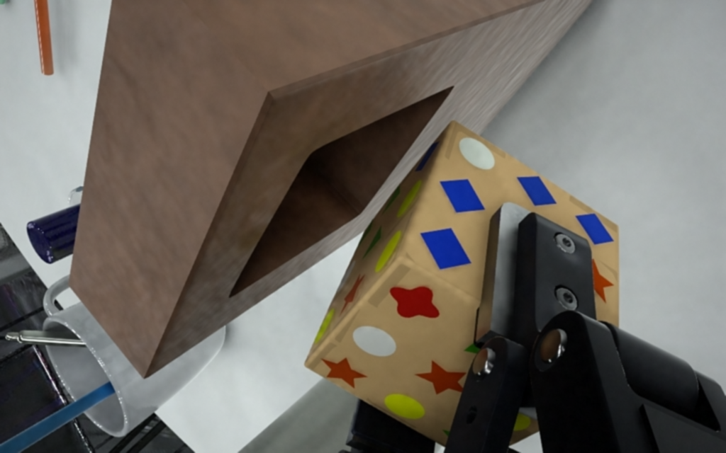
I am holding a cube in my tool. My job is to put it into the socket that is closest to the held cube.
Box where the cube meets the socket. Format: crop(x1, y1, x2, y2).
crop(170, 0, 590, 420)
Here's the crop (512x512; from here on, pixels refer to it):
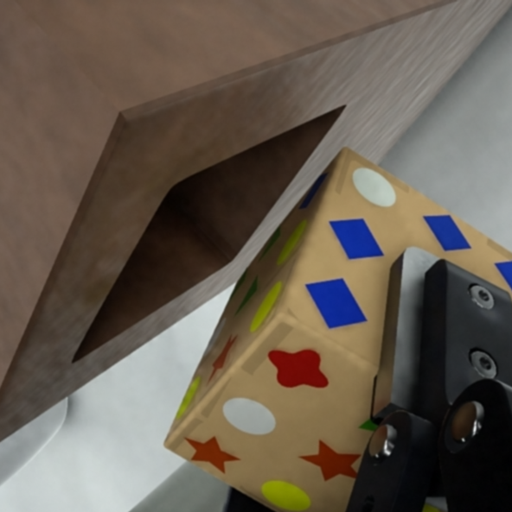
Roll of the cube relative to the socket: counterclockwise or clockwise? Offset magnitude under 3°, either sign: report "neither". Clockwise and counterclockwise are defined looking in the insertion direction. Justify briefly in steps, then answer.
Across its leading end, its midline runs from (206, 388) to (282, 218)
Matched to the socket, that would run from (207, 387) to (281, 219)
So it's rolled about 1° counterclockwise
So: neither
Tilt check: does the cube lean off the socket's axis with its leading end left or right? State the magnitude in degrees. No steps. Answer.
Left, 15°
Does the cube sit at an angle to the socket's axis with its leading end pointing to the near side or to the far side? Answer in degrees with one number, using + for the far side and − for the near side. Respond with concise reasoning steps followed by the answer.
If it were straight, the cube would be seen about 82° from end-on
It's seen about 98° from end-on
Its back end leans 98 - 82 = 16° to the far side, so its leading end points to the near side
So: -16
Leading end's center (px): (248, 293)
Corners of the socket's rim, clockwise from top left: (167, 186), (352, 99), (232, 261), (66, 367)
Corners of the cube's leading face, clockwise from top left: (342, 140), (274, 313), (156, 444), (233, 281)
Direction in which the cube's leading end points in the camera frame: [-0.85, -0.52, -0.11]
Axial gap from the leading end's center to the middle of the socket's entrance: 15.3 mm
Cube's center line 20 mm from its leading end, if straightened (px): (314, 363)
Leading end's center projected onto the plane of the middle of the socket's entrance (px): (200, 241)
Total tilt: 22°
